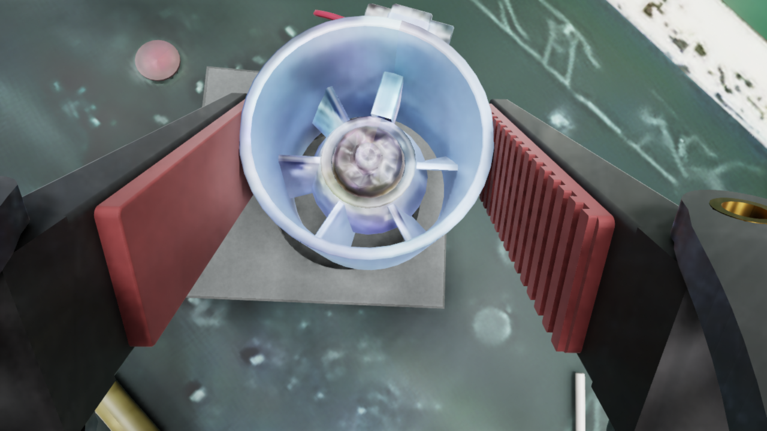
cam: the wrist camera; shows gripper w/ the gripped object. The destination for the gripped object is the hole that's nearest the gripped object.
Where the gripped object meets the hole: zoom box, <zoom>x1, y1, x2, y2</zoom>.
<zoom>150, 30, 450, 330</zoom>
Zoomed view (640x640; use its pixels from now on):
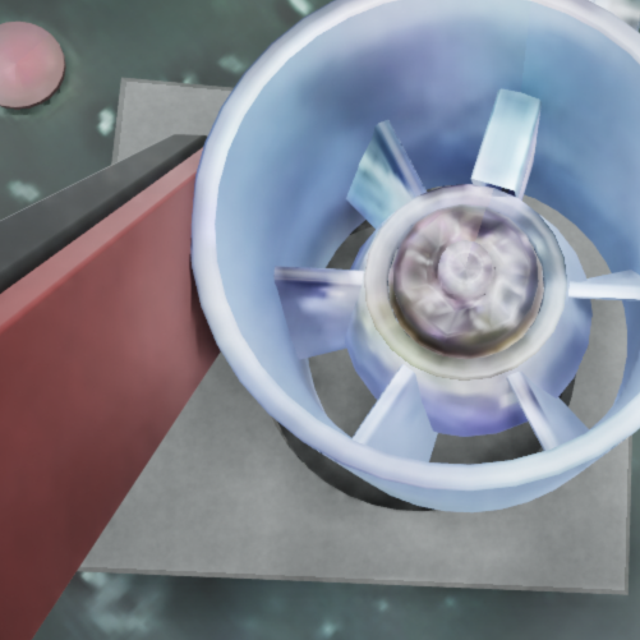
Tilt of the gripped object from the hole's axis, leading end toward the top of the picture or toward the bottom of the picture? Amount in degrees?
down, 1.1 degrees
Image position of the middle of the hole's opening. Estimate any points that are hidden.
[420, 350]
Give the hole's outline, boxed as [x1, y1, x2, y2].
[257, 197, 577, 511]
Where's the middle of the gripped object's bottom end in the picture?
[467, 336]
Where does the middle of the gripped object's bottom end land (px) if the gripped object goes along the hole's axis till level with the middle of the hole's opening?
[455, 369]
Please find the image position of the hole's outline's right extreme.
[577, 354]
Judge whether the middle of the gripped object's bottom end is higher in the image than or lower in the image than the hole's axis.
lower
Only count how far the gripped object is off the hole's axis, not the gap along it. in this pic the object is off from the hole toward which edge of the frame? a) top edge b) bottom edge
b
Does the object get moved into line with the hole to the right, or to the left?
left
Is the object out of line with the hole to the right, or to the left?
right
